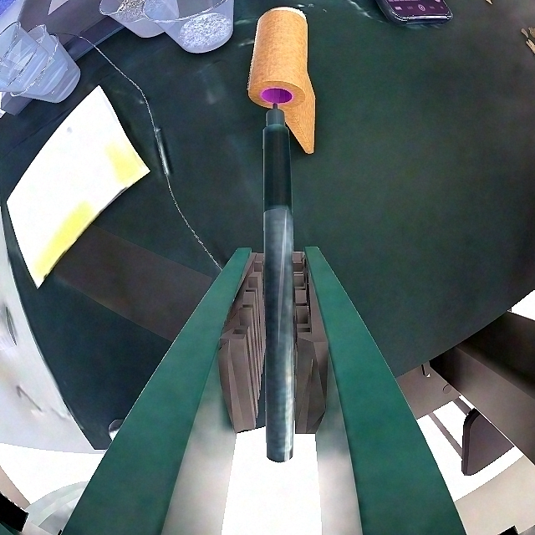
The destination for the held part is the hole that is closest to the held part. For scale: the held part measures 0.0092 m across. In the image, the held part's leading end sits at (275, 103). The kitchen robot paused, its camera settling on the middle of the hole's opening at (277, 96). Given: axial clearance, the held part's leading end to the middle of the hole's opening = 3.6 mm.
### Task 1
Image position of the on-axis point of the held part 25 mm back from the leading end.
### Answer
(276, 157)

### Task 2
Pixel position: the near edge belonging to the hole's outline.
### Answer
(277, 88)

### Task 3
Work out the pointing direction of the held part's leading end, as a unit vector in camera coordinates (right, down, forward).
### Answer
[-0.01, -0.99, 0.12]

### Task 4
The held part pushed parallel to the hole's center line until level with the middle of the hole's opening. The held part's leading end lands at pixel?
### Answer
(275, 95)

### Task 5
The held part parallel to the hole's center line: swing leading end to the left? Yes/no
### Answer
No

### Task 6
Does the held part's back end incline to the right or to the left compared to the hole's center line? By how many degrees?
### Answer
5° right

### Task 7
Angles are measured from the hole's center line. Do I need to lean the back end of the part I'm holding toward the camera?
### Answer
No.

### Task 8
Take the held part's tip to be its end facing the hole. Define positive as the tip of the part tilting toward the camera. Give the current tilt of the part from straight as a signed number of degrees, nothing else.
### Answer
-12
